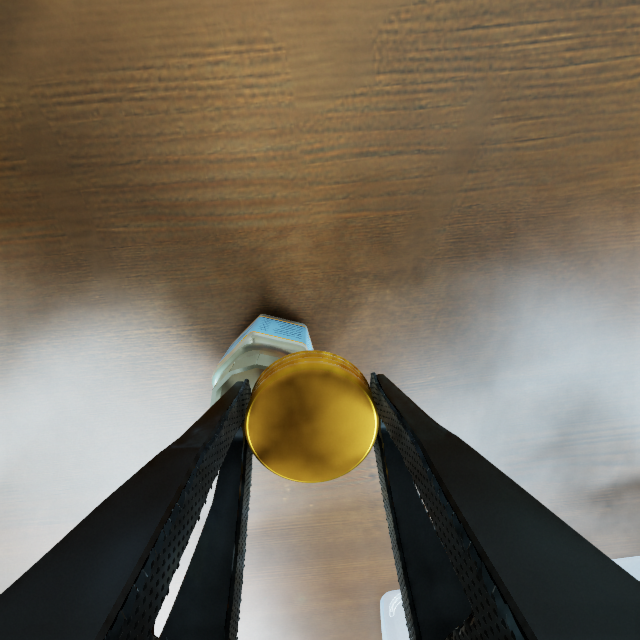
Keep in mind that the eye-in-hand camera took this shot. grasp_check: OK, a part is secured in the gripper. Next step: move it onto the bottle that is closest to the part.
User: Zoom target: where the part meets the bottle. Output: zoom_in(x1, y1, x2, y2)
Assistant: zoom_in(130, 200, 480, 550)
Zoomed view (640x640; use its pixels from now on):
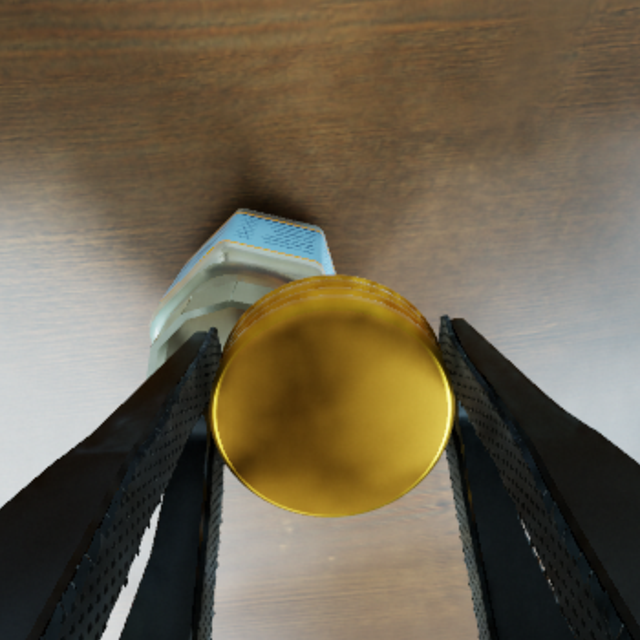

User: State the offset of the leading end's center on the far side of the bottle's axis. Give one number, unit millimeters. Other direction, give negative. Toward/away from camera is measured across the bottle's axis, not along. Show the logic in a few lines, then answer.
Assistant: Leading end at (332,379), bottle at (238,383)
Gap along the axis ≈ 4.3 mm
Pushed straight on, it lands at (332,366)
Its miss has a component of 27.6 px to the near side
Scale that way ≈ 4.49 px/mm
Offset = 27.6 / 4.49 = 6.1 mm
Final answer: -6.1

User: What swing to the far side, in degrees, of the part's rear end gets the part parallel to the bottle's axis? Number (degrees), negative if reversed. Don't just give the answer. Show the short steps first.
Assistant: If it were straight, the part would be seen about 35° from end-on
It's seen about 31° from end-on
Its rear end leans 35 - 31 = 4° to the near side, so its leading end points to the far side
Final answer: 4

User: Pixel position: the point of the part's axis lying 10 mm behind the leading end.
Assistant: (333,412)

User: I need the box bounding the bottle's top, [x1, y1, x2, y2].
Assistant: [146, 301, 329, 457]

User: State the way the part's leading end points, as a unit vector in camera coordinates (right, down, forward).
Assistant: [-0.04, -0.23, 0.97]

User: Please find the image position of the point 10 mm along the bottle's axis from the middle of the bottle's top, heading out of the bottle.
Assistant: (228,418)

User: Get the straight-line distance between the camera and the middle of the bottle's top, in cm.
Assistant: 10.6 cm

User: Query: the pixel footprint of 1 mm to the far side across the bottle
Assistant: 4.4
